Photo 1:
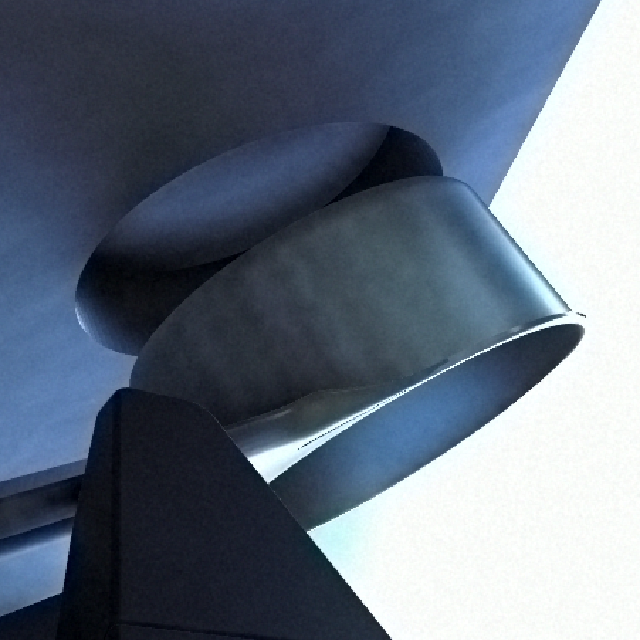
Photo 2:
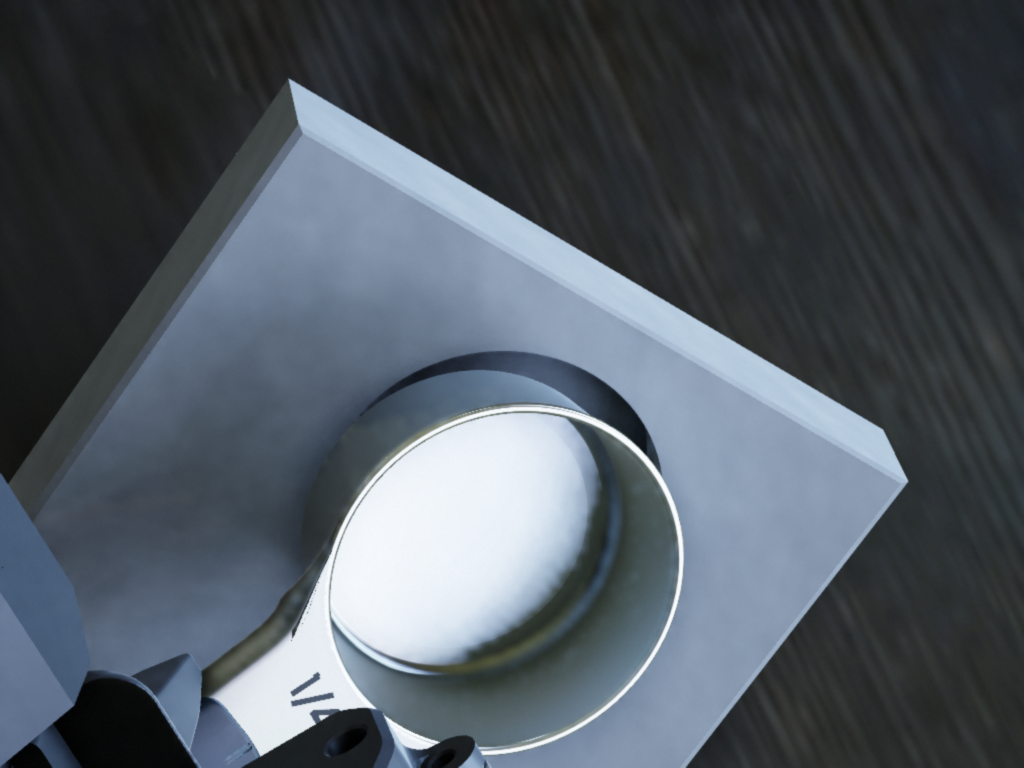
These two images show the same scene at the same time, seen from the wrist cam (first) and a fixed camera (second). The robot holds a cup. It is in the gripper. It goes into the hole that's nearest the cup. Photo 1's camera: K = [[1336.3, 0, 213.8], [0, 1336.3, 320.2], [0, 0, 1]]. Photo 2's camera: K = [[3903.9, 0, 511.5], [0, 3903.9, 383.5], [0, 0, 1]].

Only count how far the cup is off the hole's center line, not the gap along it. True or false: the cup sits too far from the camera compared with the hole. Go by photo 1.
False

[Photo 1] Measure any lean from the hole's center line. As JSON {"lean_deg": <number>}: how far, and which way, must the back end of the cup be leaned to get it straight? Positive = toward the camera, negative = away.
{"lean_deg": 8.4}

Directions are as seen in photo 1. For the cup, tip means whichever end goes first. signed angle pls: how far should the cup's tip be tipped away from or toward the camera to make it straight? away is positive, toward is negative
+8.4°

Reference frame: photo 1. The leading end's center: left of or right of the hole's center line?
right

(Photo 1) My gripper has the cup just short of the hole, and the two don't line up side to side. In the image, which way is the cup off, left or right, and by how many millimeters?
Right, 2.3 mm

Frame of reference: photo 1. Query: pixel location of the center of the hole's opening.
(262, 252)

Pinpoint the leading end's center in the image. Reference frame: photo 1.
(298, 292)

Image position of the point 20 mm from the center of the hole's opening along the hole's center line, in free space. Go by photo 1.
(314, 366)

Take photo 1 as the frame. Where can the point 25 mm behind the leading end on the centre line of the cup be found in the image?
(393, 445)

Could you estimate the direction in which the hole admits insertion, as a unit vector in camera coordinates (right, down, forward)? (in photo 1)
[-0.34, -0.83, 0.44]

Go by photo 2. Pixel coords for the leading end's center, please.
(459, 523)

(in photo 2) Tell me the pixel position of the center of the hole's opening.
(492, 507)

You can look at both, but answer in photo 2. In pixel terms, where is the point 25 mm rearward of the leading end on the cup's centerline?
(504, 582)

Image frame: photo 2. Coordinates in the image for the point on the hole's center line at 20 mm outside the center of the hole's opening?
(508, 564)

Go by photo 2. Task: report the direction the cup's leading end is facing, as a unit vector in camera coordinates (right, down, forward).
[-0.30, -0.33, 0.89]

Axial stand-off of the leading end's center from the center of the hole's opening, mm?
12.1 mm

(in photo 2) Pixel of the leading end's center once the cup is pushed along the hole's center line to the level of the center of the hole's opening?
(450, 489)

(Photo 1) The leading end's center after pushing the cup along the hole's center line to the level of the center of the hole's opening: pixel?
(266, 222)

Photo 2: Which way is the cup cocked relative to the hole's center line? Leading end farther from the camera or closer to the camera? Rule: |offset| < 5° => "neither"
neither

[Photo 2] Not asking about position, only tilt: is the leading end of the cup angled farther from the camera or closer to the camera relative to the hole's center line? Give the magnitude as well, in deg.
farther, 2.9°
